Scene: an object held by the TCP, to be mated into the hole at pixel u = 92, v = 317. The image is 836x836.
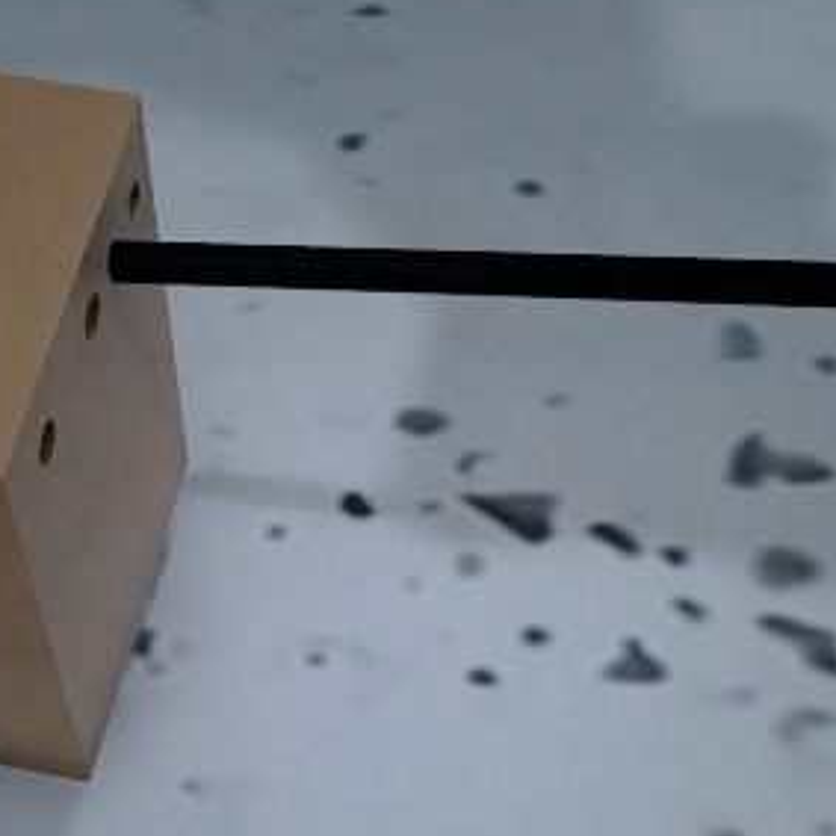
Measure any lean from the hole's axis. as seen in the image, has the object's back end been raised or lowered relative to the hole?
it's been raised.

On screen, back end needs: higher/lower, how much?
Lower, 7°

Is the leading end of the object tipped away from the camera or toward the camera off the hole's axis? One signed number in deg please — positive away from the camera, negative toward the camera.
5

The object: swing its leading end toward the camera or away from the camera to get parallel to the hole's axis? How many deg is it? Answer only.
5° toward

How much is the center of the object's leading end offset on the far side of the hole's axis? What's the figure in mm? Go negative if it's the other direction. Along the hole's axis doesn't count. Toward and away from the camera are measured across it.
-2

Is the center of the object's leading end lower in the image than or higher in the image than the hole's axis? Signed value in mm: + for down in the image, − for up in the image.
-7

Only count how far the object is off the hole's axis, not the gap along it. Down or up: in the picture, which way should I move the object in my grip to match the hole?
down
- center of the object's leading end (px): (115, 261)
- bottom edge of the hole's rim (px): (88, 341)
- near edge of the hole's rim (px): (85, 316)
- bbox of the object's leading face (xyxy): [107, 239, 122, 283]
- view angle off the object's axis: 71°
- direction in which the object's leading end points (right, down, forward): [-0.98, -0.07, 0.21]
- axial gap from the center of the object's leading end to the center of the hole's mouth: 2 mm
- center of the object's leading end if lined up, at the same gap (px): (110, 320)
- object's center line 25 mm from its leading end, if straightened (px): (333, 298)
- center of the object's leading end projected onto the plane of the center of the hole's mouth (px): (96, 258)
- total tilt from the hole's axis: 9°
